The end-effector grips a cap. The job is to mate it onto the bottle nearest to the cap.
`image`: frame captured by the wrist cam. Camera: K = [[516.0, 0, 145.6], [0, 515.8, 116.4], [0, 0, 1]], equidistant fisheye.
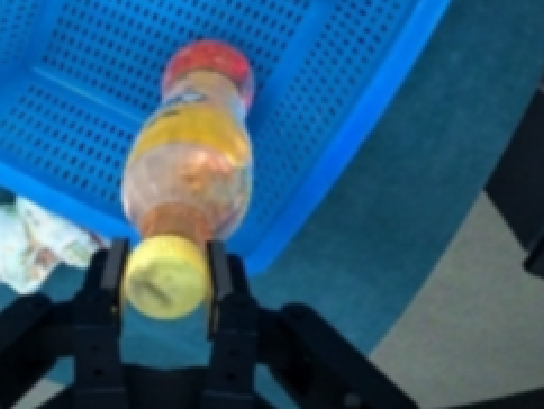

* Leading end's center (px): (166, 268)
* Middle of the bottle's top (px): (171, 251)
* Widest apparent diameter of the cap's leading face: 79 px
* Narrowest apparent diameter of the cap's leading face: 65 px
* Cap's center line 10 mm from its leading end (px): (166, 283)
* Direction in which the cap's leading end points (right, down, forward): [0.04, -0.28, 0.96]
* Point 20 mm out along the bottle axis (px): (165, 282)
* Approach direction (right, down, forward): [0.17, -0.40, 0.90]
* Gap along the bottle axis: 17 mm
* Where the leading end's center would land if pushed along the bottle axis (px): (172, 242)
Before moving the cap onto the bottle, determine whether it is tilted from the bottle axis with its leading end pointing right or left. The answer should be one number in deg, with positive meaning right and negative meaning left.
-6
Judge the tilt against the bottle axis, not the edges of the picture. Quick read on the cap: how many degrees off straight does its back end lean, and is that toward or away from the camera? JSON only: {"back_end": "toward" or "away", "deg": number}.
{"back_end": "toward", "deg": 9}
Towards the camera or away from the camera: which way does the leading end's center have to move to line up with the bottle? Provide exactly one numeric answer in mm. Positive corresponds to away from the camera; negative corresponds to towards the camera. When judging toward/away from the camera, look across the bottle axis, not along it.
5
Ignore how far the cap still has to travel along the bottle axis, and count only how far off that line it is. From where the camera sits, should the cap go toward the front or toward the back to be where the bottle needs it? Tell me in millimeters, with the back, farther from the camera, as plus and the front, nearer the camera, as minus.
+5 mm
